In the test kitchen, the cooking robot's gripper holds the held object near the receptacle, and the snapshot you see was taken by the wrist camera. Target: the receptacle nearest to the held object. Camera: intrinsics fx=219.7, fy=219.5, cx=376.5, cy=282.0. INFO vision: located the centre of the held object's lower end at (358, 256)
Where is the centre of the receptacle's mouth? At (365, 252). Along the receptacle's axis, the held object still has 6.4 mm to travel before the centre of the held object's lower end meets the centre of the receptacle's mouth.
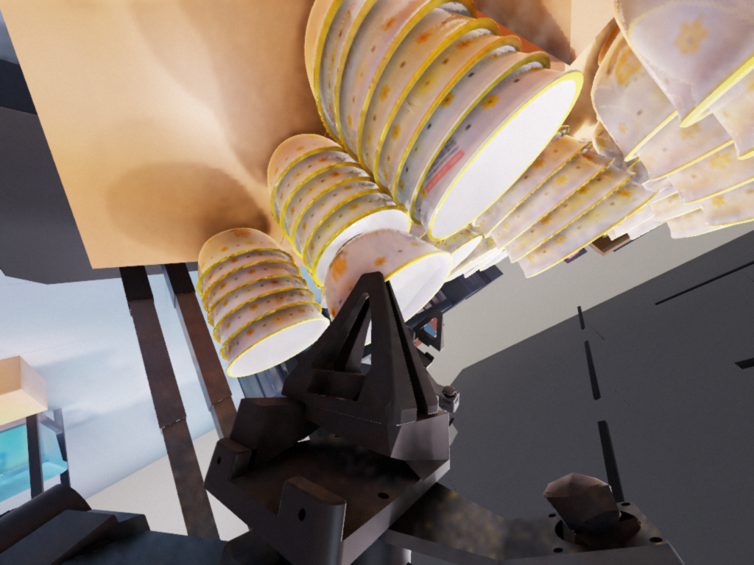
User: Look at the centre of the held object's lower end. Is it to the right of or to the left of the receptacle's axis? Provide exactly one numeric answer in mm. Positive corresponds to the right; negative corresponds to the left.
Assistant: -7.9
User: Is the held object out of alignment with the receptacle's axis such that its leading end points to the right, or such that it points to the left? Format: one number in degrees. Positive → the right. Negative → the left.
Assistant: -4
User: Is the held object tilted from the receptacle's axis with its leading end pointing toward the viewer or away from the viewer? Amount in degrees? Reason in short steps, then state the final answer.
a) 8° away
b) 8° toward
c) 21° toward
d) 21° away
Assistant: If it were straight, the held object would be seen about 64° from end-on
It's seen about 56° from end-on
Its back end leans 64 - 56 = 8° toward the viewer, so its leading end points away from the viewer
Answer: a
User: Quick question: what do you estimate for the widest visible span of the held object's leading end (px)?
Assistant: 62
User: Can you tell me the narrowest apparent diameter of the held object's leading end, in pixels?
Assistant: 35
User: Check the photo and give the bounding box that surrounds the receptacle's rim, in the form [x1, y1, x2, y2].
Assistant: [316, 209, 409, 284]
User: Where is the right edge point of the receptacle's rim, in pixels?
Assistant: (409, 221)
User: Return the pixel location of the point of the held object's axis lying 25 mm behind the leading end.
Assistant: (372, 273)
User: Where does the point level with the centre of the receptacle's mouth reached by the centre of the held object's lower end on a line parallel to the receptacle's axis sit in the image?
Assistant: (355, 251)
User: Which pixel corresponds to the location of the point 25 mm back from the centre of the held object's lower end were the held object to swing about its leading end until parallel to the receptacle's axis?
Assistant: (372, 275)
